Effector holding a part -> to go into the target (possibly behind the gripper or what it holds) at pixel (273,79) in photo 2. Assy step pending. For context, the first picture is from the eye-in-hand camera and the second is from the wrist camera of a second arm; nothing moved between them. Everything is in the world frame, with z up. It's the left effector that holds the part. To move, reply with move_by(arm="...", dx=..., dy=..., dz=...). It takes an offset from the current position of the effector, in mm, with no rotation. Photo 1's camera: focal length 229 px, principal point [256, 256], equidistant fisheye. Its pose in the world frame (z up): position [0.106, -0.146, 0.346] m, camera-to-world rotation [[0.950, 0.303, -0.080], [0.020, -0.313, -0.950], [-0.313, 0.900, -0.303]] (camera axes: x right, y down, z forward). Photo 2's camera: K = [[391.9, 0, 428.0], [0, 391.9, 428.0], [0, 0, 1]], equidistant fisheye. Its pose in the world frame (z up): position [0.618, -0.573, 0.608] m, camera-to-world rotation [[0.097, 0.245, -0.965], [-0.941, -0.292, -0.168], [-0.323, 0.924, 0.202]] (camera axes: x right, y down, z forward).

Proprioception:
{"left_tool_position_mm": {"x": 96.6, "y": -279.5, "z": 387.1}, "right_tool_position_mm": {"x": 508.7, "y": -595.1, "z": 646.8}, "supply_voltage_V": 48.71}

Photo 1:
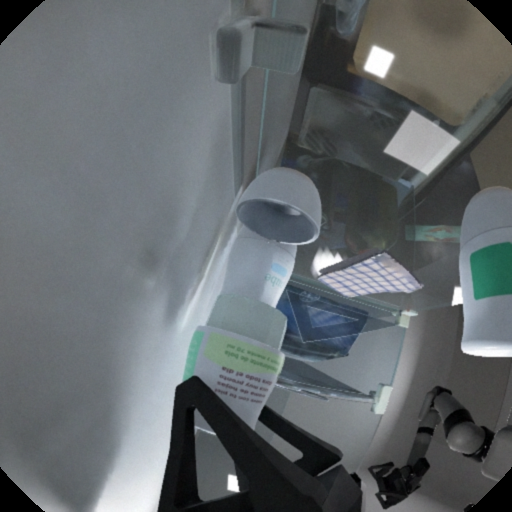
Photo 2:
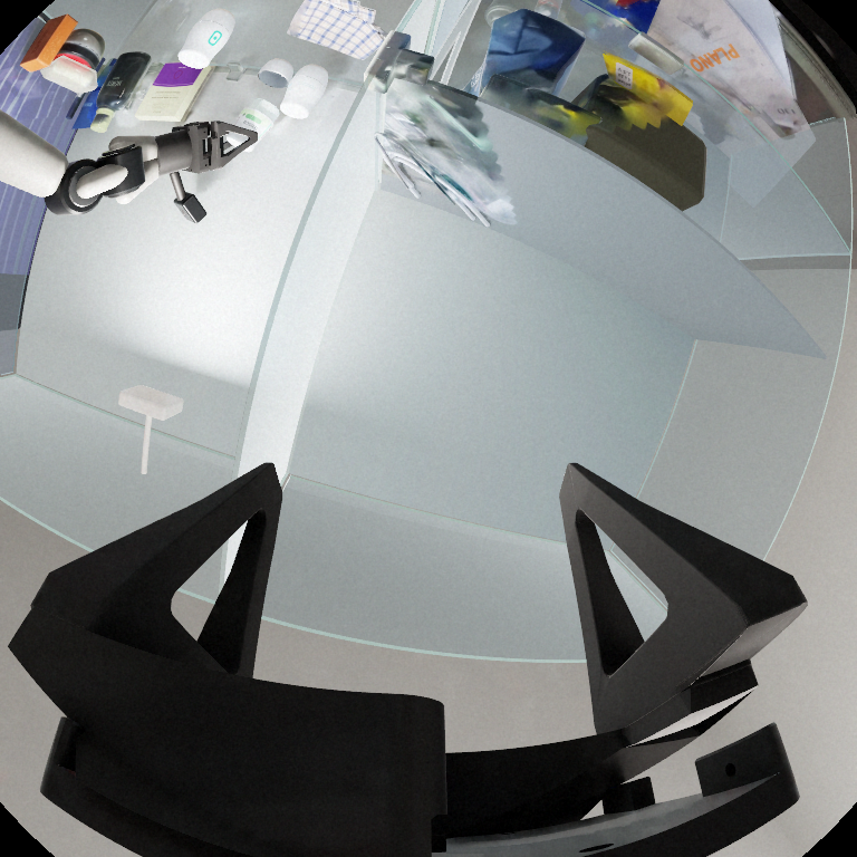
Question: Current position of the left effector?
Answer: {"x": 96.6, "y": -279.5, "z": 387.1}

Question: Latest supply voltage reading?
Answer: 48.71 V
